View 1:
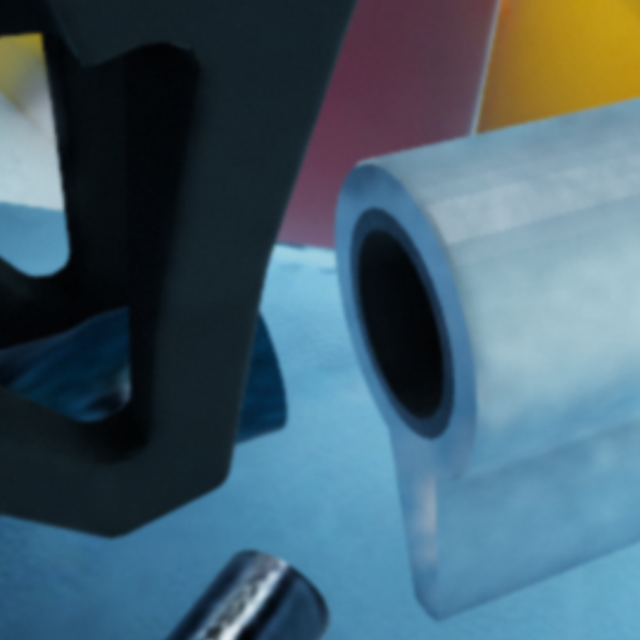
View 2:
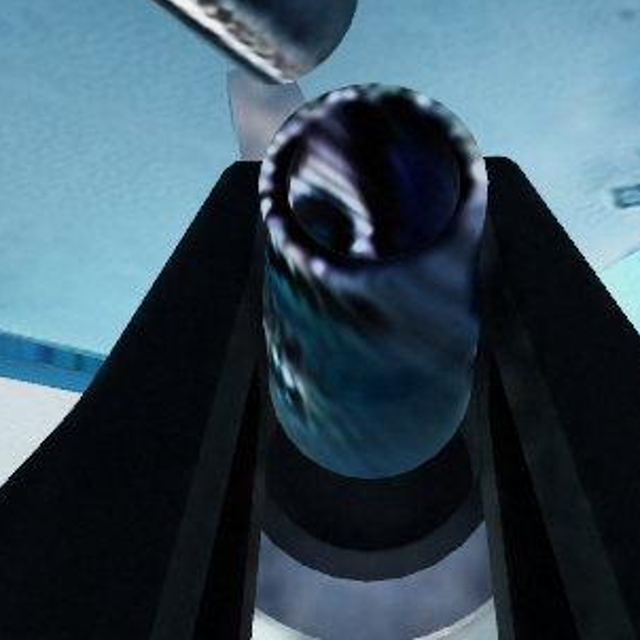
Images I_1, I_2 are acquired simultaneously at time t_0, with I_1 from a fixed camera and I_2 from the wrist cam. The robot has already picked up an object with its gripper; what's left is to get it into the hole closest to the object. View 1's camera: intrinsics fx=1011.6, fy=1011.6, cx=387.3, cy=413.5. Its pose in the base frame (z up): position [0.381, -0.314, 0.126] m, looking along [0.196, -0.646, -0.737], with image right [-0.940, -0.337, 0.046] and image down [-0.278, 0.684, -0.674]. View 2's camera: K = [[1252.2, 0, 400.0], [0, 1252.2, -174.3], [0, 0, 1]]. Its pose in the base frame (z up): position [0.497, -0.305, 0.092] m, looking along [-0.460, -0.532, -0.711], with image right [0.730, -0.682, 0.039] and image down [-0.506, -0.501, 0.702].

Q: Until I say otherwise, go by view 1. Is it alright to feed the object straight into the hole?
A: Yes. It's lined up and straight, so guide it straight in.
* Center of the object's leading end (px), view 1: [258, 353]
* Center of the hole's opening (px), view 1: [398, 325]
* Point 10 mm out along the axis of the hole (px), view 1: [320, 348]
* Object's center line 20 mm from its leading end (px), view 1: [81, 408]
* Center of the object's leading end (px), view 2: [371, 373]
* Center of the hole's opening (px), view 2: [369, 421]
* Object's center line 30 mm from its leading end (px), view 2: [373, 194]
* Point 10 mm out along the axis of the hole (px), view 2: [371, 381]
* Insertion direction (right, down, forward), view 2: [-0.04, 0.71, 0.70]
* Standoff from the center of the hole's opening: 18 mm
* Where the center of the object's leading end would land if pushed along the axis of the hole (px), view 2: [367, 445]
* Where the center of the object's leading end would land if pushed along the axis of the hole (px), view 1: [400, 313]
